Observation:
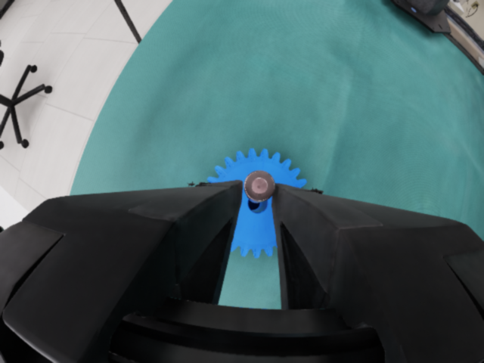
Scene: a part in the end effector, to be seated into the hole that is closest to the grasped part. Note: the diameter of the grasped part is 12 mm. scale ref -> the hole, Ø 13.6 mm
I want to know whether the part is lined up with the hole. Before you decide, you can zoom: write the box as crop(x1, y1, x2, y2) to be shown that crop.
crop(200, 150, 300, 250)
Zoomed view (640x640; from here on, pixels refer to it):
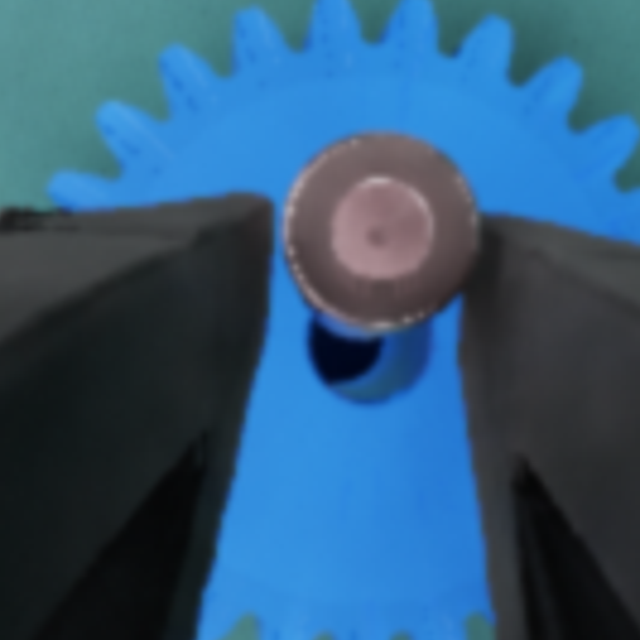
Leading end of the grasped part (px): [362, 275]
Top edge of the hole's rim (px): [370, 279]
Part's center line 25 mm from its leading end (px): [369, 257]
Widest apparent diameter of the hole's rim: 120 px
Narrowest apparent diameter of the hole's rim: 118 px
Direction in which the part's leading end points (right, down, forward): [0.04, 0.10, 0.99]
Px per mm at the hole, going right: 8.8

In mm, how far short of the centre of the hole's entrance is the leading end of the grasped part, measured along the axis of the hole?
Hard to tell from nearly end-on: about 18 to 35 mm. A side view would help.
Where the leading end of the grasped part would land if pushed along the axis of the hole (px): [338, 283]
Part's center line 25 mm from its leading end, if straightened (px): [396, 263]

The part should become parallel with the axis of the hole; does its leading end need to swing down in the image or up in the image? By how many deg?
1.0 deg up

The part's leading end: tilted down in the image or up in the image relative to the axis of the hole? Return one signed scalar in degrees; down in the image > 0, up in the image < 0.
1.0

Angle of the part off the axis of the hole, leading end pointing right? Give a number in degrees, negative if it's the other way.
4.6

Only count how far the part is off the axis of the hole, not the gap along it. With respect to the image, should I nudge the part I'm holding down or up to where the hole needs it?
down

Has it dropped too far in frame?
No

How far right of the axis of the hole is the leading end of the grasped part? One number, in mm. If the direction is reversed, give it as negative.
-4

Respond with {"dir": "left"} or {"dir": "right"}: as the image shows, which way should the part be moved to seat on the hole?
{"dir": "right"}
